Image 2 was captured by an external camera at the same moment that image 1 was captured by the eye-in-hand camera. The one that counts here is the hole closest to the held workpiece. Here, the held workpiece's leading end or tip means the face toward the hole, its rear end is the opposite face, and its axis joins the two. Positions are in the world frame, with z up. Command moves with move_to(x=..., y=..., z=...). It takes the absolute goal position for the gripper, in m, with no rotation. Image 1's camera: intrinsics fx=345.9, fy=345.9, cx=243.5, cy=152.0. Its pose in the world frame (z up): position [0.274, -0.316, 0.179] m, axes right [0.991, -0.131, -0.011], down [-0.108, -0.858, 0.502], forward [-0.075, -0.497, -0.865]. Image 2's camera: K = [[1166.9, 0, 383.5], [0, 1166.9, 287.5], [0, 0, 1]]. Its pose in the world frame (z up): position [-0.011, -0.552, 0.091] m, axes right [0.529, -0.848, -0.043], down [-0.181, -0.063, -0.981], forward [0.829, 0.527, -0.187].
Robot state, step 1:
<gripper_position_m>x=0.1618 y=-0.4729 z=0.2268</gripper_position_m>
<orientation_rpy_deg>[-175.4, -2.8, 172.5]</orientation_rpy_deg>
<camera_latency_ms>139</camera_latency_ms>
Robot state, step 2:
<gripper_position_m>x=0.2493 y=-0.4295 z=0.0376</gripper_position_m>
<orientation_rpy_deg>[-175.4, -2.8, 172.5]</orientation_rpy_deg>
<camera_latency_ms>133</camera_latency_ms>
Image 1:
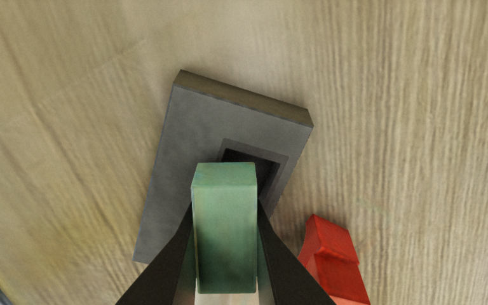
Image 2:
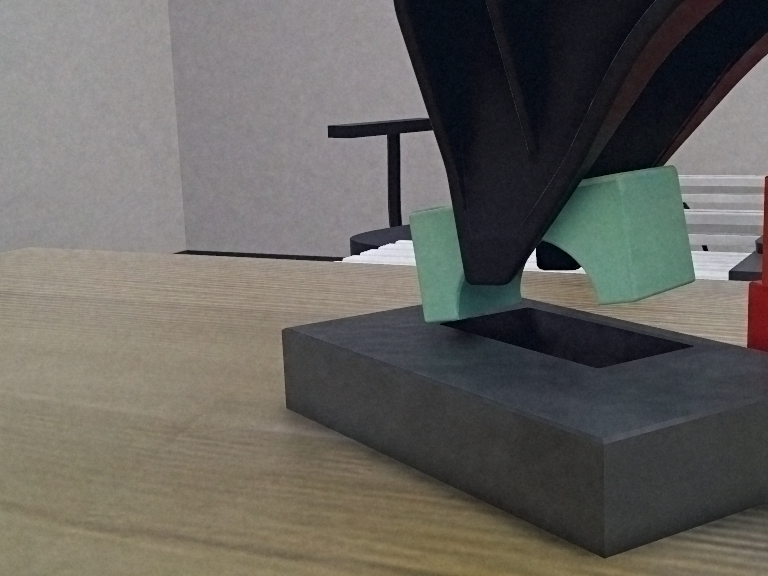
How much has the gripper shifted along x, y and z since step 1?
x=0.0875 y=0.0434 z=-0.1892

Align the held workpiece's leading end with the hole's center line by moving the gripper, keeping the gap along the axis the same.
move_to(x=0.2541, y=-0.4279, z=0.0376)
